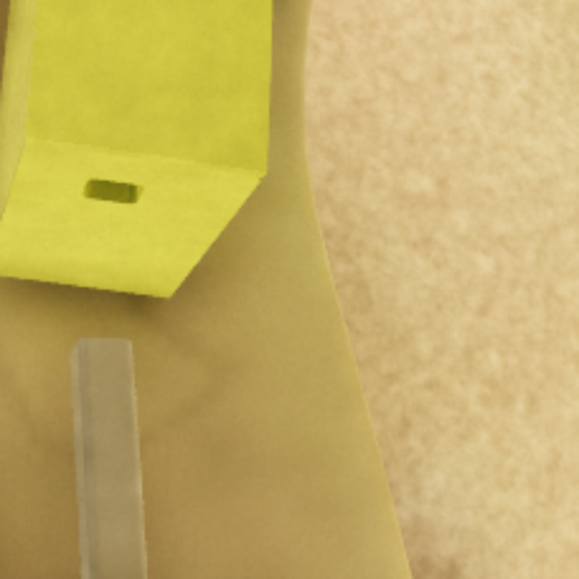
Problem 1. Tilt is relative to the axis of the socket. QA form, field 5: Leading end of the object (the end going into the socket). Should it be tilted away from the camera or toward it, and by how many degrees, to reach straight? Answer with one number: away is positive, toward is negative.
-9°

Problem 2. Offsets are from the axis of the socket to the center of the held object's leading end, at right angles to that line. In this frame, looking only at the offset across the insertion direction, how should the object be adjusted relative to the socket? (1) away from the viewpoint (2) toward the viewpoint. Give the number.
1

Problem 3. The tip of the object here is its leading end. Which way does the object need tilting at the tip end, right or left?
Right
